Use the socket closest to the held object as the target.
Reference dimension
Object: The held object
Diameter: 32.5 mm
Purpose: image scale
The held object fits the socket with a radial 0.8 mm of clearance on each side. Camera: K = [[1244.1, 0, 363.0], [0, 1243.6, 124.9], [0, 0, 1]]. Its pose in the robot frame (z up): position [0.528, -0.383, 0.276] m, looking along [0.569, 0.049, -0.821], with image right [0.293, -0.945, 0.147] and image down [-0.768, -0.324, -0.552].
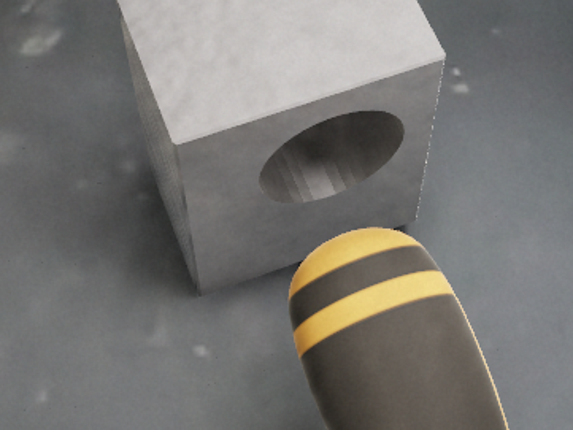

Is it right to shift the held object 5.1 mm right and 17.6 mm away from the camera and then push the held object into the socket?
Not yet. Swing the held object's rear end 2 degrees right and 9 degrees toward the camera, pivoting on its leading end. Then make that move, and push it straight in.
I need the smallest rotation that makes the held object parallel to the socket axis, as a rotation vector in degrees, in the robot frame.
[-6, 7, -1]
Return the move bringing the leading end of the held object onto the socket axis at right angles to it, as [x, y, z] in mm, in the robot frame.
[6.8, -8.1, -15.0]
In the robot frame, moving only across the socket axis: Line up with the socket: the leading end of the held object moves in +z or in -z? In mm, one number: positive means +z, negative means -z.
-15.0
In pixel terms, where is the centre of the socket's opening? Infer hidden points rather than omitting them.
(332, 158)
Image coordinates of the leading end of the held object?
(341, 238)
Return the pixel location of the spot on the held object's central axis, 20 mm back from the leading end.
(379, 334)
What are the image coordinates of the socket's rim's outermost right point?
(404, 126)
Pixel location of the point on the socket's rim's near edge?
(317, 123)
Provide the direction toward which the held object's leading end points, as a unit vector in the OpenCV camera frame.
[-0.37, -0.87, 0.33]
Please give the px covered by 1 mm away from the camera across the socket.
2.1
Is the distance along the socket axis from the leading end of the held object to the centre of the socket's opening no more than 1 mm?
no
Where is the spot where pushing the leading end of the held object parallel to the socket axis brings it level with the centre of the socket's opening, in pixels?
(293, 132)
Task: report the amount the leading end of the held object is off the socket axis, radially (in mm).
18.4 mm
